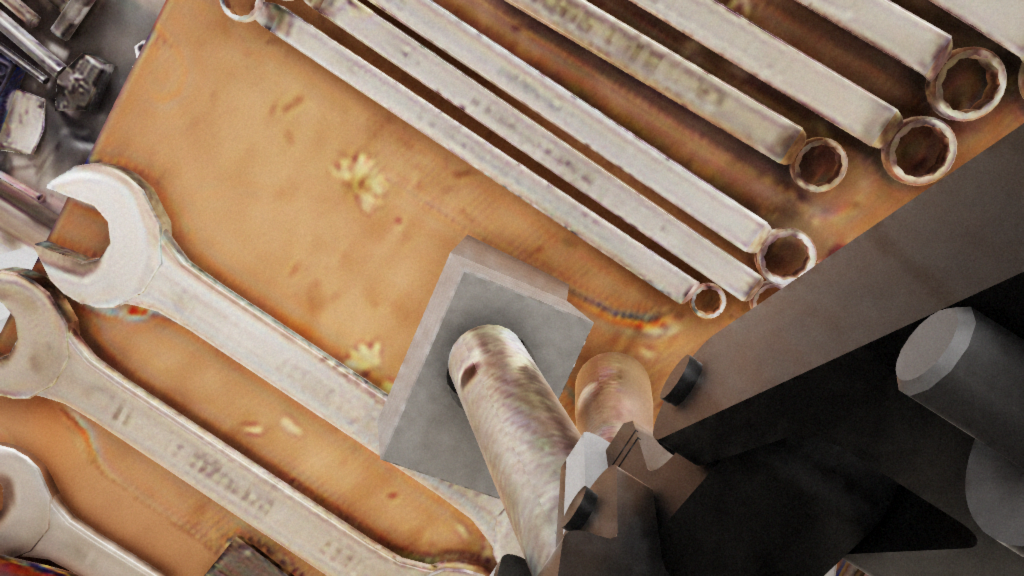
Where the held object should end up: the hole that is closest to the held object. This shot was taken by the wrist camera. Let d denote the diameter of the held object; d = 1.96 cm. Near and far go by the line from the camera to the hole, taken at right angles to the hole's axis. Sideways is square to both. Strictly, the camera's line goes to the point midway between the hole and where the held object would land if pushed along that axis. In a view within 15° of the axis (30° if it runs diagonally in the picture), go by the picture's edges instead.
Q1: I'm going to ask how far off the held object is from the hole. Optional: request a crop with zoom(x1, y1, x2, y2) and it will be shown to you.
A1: zoom(340, 200, 690, 550)
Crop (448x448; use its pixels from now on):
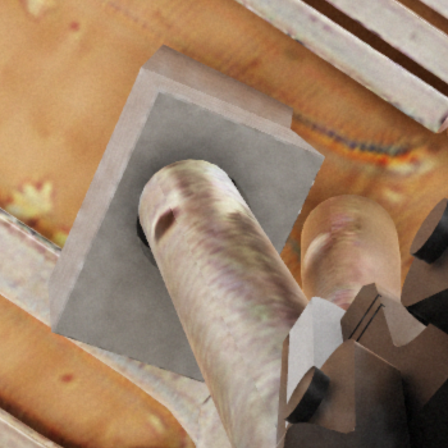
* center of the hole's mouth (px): (194, 223)
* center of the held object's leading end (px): (188, 207)
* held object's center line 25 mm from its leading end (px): (216, 261)
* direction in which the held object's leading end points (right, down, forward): [-0.22, -0.29, 0.93]
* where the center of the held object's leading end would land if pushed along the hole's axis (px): (184, 199)
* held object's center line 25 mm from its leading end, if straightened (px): (212, 248)
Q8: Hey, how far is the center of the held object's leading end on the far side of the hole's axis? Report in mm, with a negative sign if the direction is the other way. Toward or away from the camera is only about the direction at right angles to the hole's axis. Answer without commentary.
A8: -6
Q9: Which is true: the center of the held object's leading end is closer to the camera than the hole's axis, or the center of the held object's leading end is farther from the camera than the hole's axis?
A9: closer
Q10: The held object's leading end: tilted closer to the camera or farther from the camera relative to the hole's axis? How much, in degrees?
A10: 6° closer
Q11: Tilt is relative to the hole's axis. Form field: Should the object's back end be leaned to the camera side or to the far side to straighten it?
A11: The back end should be leaned 6° to the camera side.
